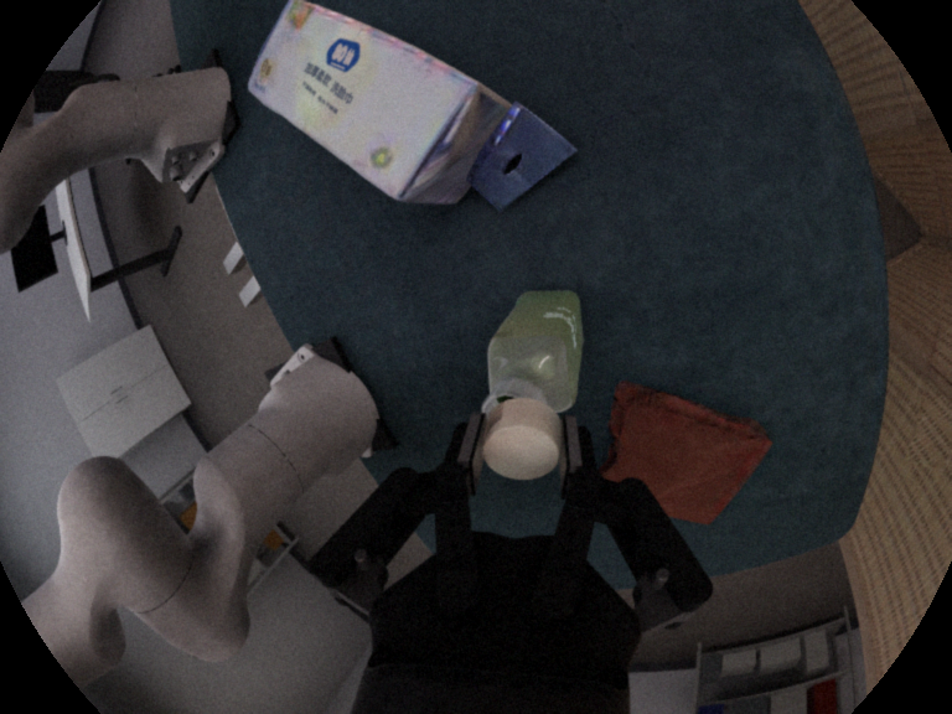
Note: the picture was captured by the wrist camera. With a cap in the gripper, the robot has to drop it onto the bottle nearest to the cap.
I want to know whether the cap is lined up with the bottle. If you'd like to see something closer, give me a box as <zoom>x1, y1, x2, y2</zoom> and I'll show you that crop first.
<zoom>450, 330, 620, 500</zoom>
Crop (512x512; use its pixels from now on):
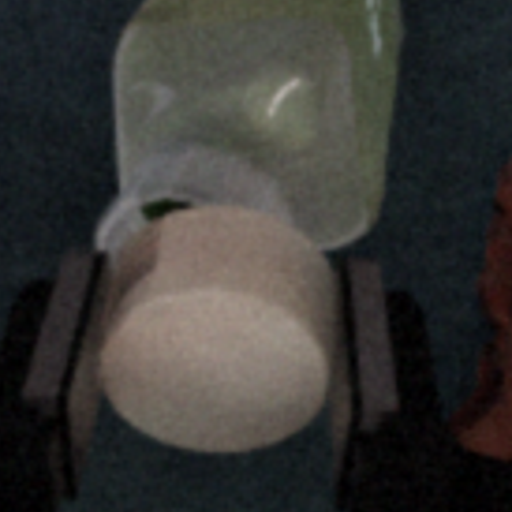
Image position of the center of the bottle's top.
(183, 271)
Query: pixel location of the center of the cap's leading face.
(222, 295)
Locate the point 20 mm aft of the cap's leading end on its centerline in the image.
(213, 380)
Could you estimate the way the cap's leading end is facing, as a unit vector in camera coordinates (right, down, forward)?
[0.17, -0.51, 0.84]
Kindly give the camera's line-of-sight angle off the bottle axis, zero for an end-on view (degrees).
40 deg
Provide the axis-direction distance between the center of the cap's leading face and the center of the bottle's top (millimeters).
3.9 mm
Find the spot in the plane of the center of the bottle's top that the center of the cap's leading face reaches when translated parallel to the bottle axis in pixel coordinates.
(228, 281)
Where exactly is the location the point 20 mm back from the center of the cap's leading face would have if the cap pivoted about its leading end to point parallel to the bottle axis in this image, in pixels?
(189, 371)
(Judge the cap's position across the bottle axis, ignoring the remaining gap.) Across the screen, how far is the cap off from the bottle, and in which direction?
7.8 mm to the right
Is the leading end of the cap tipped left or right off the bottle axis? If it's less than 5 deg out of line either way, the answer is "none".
left
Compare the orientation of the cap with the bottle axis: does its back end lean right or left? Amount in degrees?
right, 11 deg
